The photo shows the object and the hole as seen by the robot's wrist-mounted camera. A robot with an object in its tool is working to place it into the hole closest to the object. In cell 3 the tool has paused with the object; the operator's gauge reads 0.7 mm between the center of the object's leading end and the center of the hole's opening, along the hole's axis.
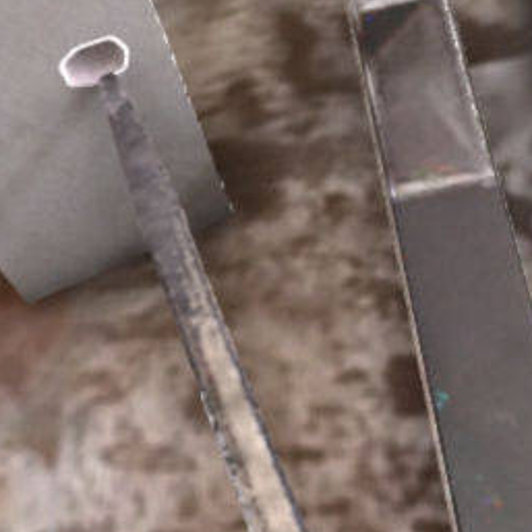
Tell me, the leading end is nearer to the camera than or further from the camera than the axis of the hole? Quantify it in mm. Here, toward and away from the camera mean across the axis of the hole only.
Further, 2.9 mm

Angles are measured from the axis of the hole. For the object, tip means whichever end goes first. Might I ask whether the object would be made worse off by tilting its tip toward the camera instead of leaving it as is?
No

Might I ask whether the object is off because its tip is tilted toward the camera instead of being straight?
No

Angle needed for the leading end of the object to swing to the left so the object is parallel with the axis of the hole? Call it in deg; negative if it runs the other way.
2

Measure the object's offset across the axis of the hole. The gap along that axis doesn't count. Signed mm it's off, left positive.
-0.9 mm

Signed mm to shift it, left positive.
0.9 mm
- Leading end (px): (107, 76)
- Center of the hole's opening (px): (95, 62)
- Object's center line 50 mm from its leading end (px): (168, 238)
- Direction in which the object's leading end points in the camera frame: [-0.34, -0.71, 0.61]
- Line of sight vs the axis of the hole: 39 degrees
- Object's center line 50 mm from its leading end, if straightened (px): (198, 285)
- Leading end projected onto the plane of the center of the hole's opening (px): (106, 73)
